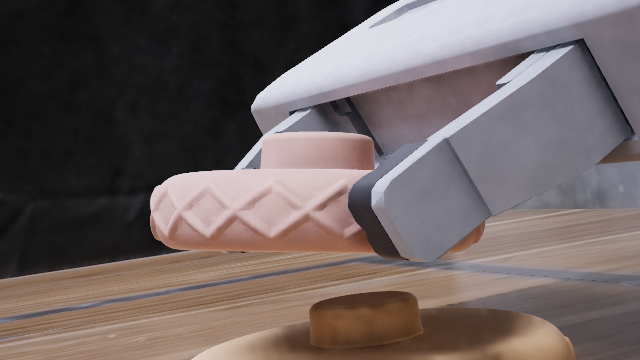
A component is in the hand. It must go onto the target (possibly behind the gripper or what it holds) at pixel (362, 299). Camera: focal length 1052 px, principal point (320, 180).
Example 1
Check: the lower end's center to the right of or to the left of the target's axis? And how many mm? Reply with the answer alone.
left, 9 mm

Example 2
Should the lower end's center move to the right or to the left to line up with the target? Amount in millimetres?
right, 9 mm

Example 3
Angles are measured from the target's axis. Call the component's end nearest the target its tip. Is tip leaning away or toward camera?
toward

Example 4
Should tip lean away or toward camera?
away

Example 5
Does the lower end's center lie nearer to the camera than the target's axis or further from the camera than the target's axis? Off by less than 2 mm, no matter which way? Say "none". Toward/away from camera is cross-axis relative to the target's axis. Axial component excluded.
nearer

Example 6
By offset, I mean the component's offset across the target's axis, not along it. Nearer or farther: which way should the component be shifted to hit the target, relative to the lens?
Farther

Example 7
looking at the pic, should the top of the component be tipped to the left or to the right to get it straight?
left

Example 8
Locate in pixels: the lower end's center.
(316, 250)

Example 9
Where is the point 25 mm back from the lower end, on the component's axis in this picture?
(318, 142)

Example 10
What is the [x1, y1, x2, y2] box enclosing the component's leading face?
[162, 248, 471, 253]

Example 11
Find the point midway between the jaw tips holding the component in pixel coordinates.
(277, 235)

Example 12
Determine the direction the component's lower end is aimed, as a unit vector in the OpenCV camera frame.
[-0.01, 1.00, -0.05]

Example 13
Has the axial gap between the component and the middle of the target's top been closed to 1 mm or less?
no

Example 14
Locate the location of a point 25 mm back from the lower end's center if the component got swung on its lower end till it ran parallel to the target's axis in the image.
(304, 142)

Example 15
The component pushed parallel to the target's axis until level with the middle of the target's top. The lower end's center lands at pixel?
(323, 308)

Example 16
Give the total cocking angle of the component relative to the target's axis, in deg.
9 deg
